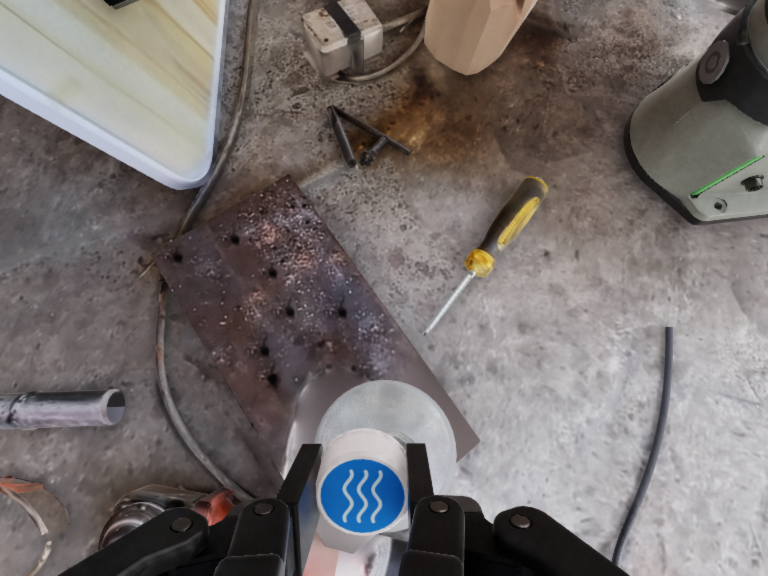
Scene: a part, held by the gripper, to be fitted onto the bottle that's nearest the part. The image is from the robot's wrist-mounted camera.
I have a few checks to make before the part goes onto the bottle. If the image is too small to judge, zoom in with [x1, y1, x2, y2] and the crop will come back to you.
[320, 350, 520, 550]
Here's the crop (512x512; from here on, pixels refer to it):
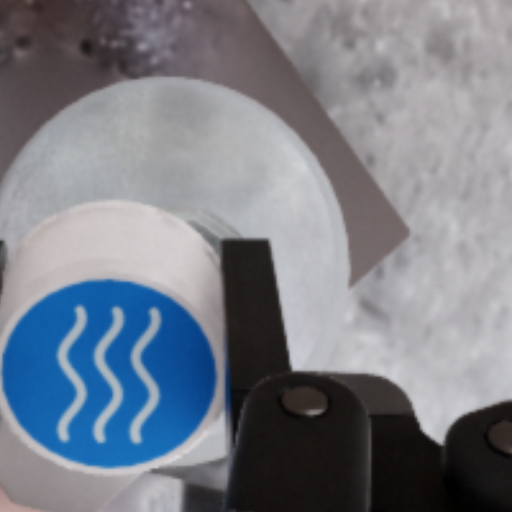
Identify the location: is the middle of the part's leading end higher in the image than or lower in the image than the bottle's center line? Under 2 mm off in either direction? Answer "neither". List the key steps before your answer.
Leading end at (114, 306), bottle at (180, 304)
Gap along the axis ≈ 10.1 mm
Pushed straight on, it lands at (116, 296)
Its miss has a component of 7.3 px toward the top of the picture
Scale that way ≈ 7.43 px/mm
Offset = 7.3 / 7.43 = 1.0 mm
Final answer: neither
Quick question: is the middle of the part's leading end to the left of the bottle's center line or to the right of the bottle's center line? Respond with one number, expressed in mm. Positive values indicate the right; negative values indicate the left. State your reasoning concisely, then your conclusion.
Leading end at (114, 306), bottle at (180, 304)
Gap along the axis ≈ 10.1 mm
Pushed straight on, it lands at (116, 296)
Its miss has a component of 64.2 px to the left
Scale that way ≈ 6.95 px/mm
Offset = 64.2 / 6.95 = 9.2 mm
Final answer: -9.2
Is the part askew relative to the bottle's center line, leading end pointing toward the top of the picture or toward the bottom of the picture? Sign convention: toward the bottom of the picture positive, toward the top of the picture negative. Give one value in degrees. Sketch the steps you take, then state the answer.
Leading end at (114, 306)
10 mm back along its center line: (109, 354)
If it were straight, that would be at (113, 317)
The difference has a component of 38.2 px toward the bottom of the picture
At about 8.49 px/mm, that's 38.2 / 8.49 = 4.5 mm
Its tail end leans asin(4.5 / 10) = 27° that way, so its leading end points toward the top of the picture
Final answer: -27
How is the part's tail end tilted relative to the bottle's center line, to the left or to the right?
left
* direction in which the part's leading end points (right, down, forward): [0.02, -0.21, 0.98]
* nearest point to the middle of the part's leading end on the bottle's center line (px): (183, 314)
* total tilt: 27°
